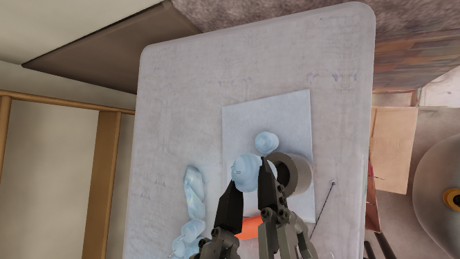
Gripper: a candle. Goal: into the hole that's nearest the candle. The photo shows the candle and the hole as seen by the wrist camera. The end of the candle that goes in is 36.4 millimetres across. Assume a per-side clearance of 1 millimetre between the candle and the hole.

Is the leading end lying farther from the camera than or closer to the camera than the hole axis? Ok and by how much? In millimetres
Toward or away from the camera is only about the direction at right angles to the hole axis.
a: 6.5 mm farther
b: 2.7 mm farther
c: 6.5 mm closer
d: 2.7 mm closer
d
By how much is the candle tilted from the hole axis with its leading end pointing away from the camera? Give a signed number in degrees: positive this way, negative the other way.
7
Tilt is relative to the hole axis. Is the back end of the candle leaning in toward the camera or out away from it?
toward
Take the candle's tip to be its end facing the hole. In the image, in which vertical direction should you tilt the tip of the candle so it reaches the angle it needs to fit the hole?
Up
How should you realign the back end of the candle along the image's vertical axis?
Tilt it down
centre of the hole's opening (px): (276,174)
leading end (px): (264,174)
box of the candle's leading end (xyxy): [252, 160, 277, 189]
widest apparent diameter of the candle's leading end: 29 px
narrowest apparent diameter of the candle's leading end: 25 px
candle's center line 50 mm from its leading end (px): (240,171)
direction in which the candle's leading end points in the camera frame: [0.54, 0.29, 0.79]
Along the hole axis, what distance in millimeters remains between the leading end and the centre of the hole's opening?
Can't tell exactly at this size: roughly 22 to 45 mm. A closer look would settle it.
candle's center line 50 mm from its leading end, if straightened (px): (235,174)
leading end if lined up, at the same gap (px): (262,175)
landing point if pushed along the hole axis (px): (278,173)
